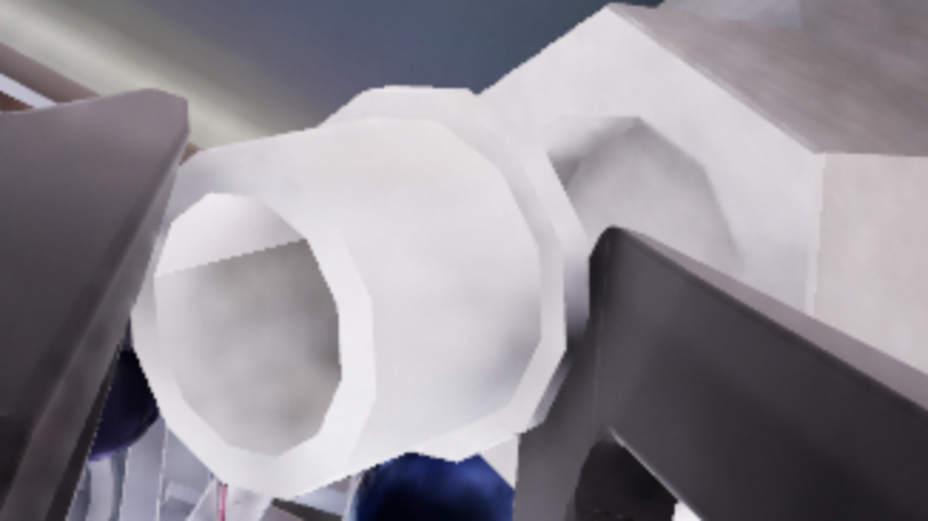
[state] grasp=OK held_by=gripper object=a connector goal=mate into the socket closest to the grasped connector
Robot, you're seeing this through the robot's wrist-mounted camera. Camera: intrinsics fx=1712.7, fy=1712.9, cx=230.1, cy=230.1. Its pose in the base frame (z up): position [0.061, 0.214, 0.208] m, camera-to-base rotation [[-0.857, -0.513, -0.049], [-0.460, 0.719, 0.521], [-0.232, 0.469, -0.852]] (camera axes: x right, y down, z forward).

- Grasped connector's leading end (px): (436, 268)
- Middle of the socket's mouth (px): (589, 280)
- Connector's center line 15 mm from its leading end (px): (270, 317)
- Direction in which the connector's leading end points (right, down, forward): [0.72, -0.17, 0.67]
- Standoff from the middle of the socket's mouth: 20 mm
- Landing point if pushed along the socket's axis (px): (622, 263)
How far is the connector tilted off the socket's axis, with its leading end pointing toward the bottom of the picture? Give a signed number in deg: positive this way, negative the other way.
-10
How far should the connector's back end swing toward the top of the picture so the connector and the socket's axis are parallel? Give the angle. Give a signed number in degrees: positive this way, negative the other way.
10
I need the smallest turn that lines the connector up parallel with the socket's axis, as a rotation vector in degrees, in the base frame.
[4, 8, -4]
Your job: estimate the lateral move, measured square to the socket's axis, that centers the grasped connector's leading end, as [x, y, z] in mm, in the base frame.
[0.8, 2.9, -0.8]
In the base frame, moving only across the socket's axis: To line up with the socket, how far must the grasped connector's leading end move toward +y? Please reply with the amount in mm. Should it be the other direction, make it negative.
3
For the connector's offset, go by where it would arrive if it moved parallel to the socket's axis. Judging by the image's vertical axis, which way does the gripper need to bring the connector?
Down
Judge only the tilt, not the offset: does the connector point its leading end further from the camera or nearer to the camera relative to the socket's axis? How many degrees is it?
Further, 1°
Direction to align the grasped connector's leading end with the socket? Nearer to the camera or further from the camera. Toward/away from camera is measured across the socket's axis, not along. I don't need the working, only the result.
Further
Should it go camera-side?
No.
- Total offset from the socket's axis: 3 mm
